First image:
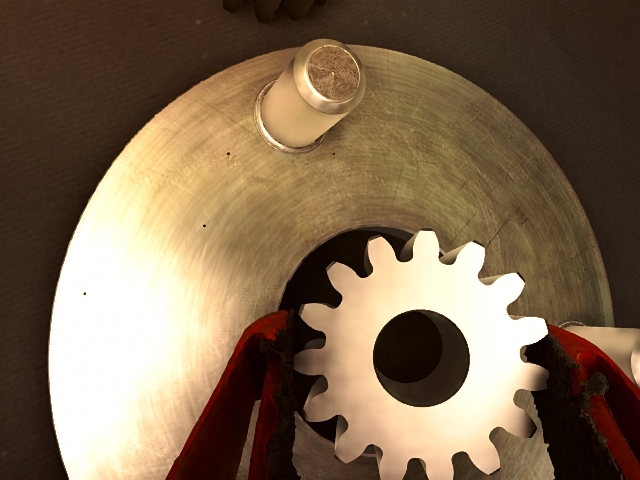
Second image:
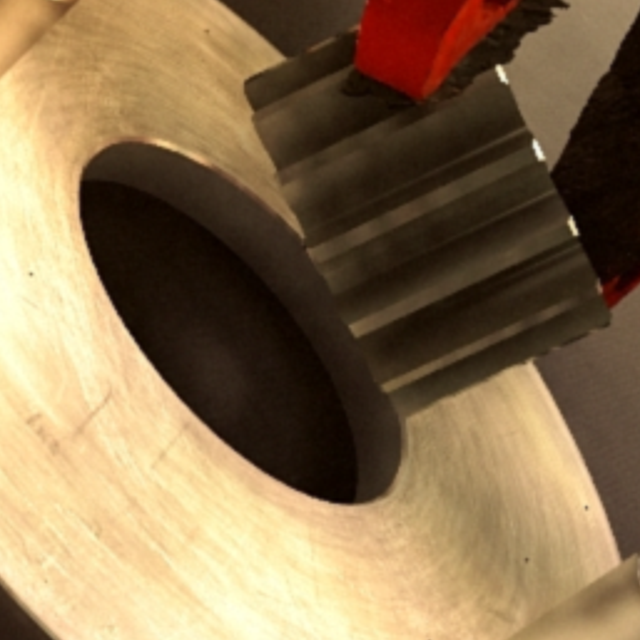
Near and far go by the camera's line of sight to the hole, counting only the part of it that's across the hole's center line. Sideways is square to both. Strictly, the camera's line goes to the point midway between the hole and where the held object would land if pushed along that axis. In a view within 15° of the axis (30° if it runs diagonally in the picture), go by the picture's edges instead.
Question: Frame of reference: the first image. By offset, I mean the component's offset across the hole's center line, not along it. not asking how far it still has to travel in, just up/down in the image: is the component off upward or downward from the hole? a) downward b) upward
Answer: a
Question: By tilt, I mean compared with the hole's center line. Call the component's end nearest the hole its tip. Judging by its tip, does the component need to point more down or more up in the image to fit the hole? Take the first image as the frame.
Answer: down
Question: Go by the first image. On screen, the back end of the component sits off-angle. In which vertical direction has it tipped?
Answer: Down
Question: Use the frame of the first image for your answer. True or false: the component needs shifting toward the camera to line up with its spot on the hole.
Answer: False
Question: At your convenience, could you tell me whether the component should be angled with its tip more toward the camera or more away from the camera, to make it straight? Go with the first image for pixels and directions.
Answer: Toward
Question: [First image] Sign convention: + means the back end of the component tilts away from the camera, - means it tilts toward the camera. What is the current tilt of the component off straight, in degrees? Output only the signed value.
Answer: -22.6
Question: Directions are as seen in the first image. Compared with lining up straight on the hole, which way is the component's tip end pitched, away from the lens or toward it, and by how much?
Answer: Away from the lens, 22.6°
